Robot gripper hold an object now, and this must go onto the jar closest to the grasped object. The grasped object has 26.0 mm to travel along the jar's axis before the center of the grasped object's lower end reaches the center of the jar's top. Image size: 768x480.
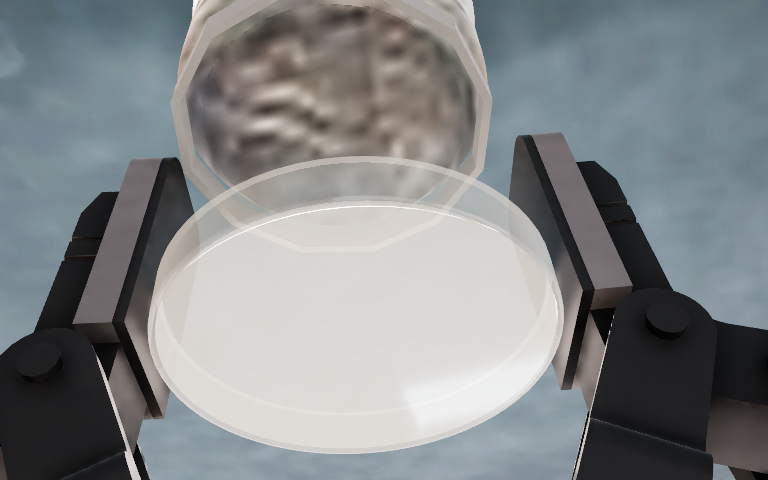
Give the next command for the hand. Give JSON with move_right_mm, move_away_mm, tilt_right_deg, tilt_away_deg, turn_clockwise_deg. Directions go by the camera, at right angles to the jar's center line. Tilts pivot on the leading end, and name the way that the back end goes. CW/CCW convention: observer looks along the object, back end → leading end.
{"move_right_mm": -3.4, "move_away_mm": -13.4, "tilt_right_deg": -1, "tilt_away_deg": -4, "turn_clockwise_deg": 0}
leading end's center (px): [357, 309]
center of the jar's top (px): [334, 137]
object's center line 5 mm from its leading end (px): [358, 335]
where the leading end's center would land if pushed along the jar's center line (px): [354, 201]
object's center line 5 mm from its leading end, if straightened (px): [357, 334]
